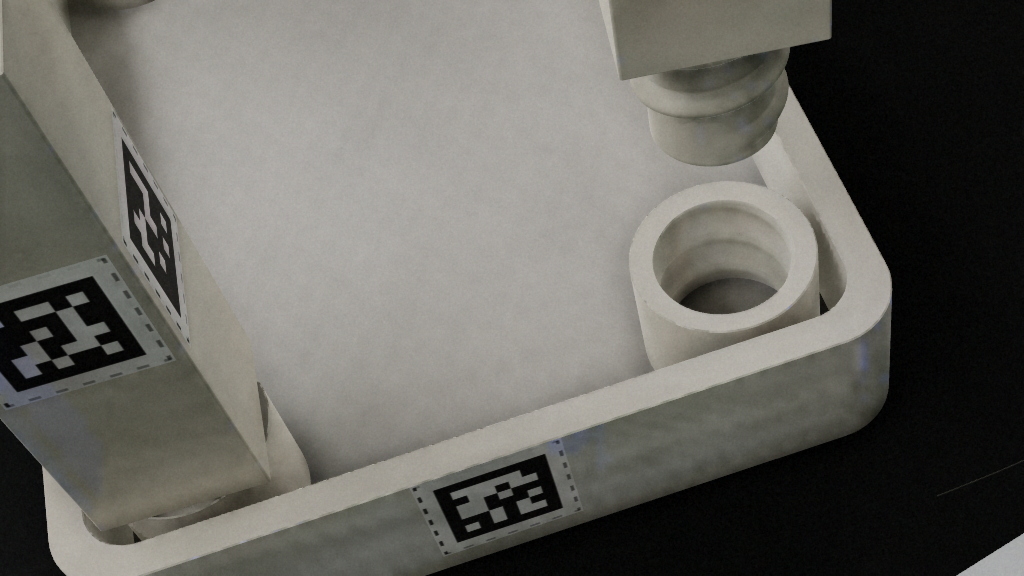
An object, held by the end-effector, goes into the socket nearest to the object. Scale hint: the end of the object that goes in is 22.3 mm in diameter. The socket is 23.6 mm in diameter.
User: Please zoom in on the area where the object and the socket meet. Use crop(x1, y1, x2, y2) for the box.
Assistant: crop(490, 0, 930, 440)
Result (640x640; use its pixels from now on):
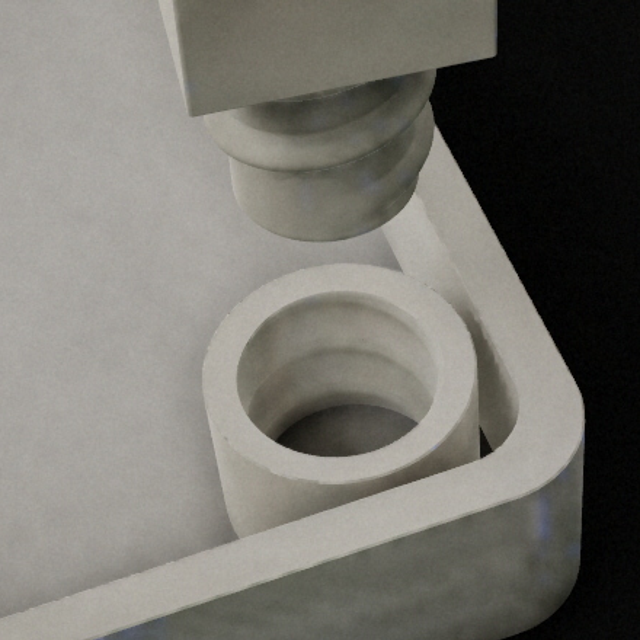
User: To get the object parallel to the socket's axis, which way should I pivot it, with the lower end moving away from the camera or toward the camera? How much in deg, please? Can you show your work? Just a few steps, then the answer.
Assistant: If it were straight, the object would be seen about 41° from end-on
It's seen about 47° from end-on
Its rear end leans 47 - 41 = 6° away from the camera, so its lower end points toward the camera
Final answer: away, 6°
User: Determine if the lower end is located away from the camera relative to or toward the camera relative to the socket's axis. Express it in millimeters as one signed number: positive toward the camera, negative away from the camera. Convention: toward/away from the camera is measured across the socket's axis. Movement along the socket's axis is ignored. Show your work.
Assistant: Lower end at (325, 182), socket at (337, 372)
Gap along the axis ≈ 31.5 mm
Pushed straight in, it lands at (345, 354)
Its miss has a component of 16.4 px away from the camera
Scale that way ≈ 6.69 px/mm
Offset = 16.4 / 6.69 = 2.5 mm
Final answer: -2.5
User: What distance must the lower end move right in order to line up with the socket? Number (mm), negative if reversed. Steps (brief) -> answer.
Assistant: Lower end at (325, 182), socket at (337, 372)
Gap along the axis ≈ 31.5 mm
Pushed straight in, it lands at (345, 354)
Its miss has a component of 9.5 px right
Scale that way ≈ 8.42 px/mm
Offset = 9.5 / 8.42 = 1.1 mm
Final answer: -1.1
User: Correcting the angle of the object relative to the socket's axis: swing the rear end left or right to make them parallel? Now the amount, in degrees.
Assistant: left, 2°
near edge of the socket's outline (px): (347, 455)
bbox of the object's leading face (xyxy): [233, 120, 419, 247]
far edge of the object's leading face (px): (318, 120)
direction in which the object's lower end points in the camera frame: [0.16, 0.65, 0.74]
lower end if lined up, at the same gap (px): (317, 200)
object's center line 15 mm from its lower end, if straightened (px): (314, 86)
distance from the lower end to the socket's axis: 2.7 mm
